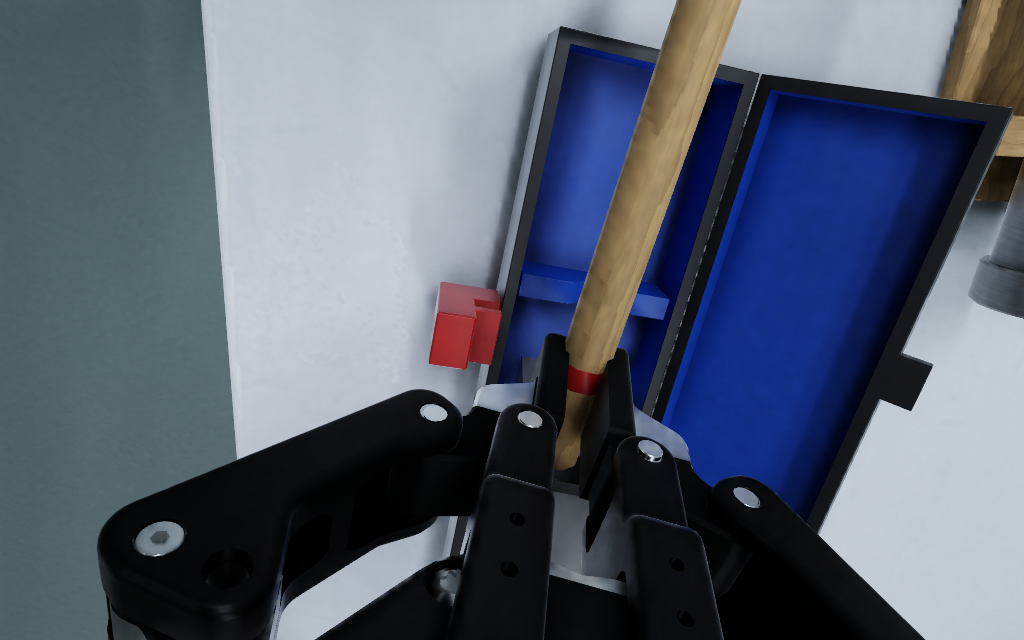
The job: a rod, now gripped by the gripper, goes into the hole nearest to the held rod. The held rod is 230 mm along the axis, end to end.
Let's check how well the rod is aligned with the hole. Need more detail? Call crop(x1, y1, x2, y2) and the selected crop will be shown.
crop(420, 320, 630, 530)
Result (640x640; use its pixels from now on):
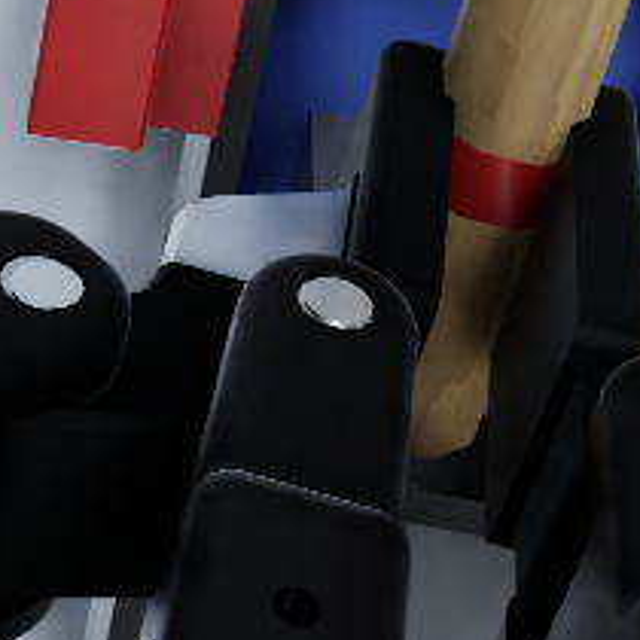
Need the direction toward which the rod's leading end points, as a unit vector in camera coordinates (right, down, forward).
[-0.27, 0.91, 0.32]
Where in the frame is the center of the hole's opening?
(453, 449)
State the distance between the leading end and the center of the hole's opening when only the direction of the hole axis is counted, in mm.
1.2
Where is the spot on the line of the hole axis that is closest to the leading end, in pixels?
(457, 437)
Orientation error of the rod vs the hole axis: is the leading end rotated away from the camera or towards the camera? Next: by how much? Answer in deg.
1° towards
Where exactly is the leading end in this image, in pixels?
(401, 419)
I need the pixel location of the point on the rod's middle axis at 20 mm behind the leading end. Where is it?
(469, 223)
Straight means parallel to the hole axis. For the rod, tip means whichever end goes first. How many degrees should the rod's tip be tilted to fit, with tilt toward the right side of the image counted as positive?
3°
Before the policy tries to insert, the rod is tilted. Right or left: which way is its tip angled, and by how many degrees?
Left, 3 degrees
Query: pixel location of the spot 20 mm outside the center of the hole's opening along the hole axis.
(511, 251)
